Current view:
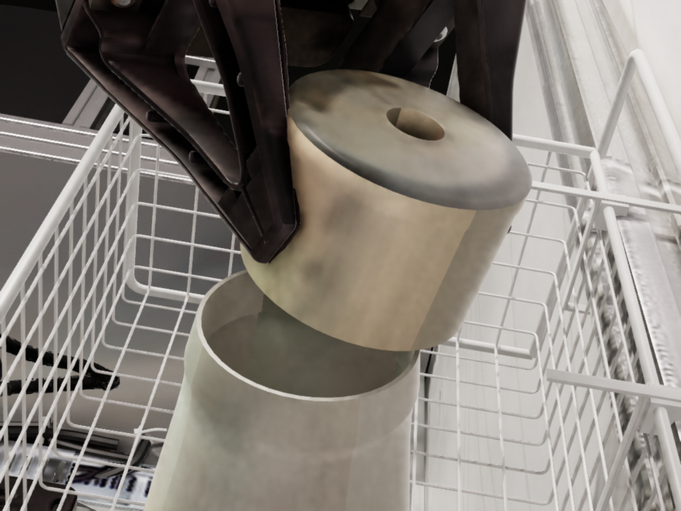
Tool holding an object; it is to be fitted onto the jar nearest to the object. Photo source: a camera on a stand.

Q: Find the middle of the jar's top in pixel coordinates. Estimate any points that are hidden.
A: [309, 325]
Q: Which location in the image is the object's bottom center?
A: [354, 272]
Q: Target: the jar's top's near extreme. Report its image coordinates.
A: [294, 398]
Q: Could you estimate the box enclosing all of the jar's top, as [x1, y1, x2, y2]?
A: [196, 262, 421, 401]
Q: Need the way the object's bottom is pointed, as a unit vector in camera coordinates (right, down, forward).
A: [-0.32, 0.80, 0.51]
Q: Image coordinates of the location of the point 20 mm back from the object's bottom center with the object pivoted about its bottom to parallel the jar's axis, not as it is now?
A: [371, 190]
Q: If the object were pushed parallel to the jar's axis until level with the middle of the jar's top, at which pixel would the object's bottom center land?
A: [349, 297]
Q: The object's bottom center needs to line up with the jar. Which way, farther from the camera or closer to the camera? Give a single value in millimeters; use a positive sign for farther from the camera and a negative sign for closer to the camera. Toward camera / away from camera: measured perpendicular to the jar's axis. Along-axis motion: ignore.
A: -12.7
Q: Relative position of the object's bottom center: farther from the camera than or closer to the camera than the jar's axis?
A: Farther
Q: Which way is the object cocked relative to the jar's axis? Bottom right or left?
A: Left
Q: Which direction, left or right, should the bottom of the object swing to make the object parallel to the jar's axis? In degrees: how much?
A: 9.2 degrees right
